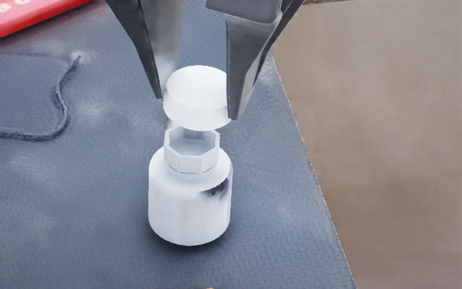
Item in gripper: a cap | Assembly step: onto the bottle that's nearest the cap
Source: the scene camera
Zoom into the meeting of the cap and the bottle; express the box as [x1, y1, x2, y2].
[140, 70, 260, 190]
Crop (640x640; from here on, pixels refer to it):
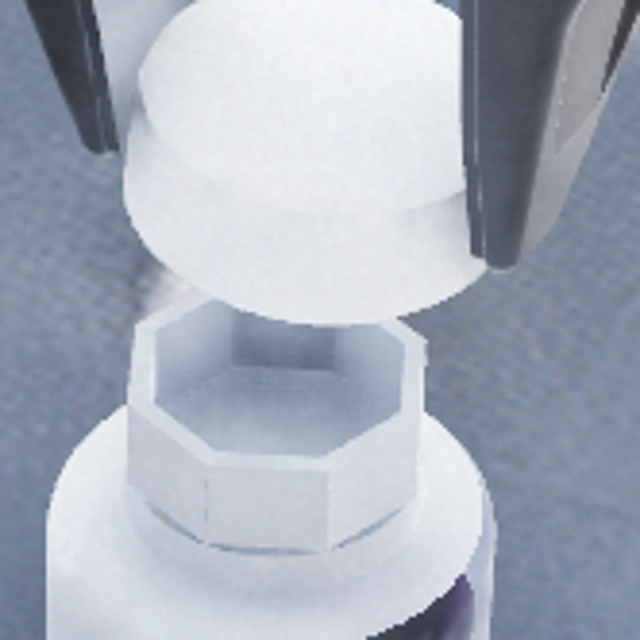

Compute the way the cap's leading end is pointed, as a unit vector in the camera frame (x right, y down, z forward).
[-0.10, 0.75, 0.65]

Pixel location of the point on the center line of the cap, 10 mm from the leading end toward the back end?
[328, 101]

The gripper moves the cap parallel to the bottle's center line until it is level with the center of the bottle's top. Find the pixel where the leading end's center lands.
[312, 328]

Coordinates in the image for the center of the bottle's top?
[276, 371]

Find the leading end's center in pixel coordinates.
[315, 212]

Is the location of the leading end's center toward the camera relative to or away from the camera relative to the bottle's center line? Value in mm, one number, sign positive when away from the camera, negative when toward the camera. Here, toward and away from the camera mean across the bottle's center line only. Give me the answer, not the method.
4.6

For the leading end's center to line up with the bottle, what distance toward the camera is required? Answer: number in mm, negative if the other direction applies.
4.6

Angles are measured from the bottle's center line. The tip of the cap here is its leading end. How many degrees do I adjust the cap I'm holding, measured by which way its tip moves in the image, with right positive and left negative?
4°

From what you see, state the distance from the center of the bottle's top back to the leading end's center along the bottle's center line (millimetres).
10.7 mm
